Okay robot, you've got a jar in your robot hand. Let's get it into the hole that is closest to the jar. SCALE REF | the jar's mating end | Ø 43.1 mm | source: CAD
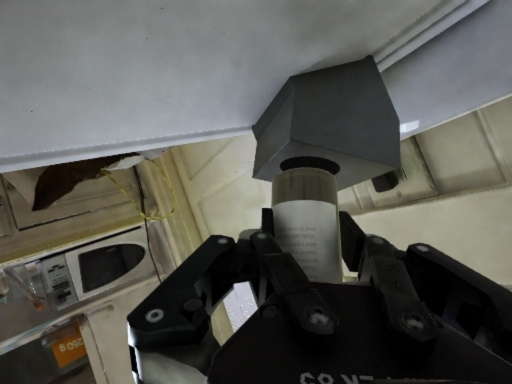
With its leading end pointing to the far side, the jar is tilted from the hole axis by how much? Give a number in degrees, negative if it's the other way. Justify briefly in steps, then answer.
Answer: If it were straight, the jar would be seen about 71° from end-on
It's seen about 67° from end-on
Its rear end leans 71 - 67 = 4° to the near side, so its leading end points to the far side
So: 4
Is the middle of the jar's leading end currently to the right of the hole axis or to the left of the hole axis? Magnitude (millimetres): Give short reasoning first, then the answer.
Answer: Leading end at (303, 179), hole at (309, 168)
Gap along the axis ≈ 16.1 mm
Pushed straight in, it lands at (305, 158)
Its miss has a component of 4.6 px left
Scale that way ≈ 1.38 px/mm
Offset = 4.6 / 1.38 = 3.3 mm
So: 3.3 mm left
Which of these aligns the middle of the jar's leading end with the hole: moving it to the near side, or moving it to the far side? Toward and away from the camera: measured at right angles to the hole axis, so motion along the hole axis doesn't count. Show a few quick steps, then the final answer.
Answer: Leading end at (303, 179), hole at (309, 168)
Gap along the axis ≈ 16.1 mm
Pushed straight in, it lands at (305, 158)
Its miss has a component of 9.8 px to the near side
Scale that way ≈ 0.52 px/mm
Offset = 9.8 / 0.52 = 18.8 mm
So: far side
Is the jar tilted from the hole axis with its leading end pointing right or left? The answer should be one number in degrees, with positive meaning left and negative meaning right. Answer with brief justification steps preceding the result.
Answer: Leading end at (303, 179)
50 mm back along its center line: (304, 253)
If it were straight, that would be at (297, 253)
The difference has a component of 7.2 px right
At about 1.62 px/mm, that's 7.2 / 1.62 = 4.4 mm
Its rear end leans asin(4.4 / 50) = 5° that way, so its leading end points left
So: 5
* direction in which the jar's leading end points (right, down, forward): [0.05, -0.94, 0.35]
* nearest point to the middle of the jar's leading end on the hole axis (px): (307, 188)
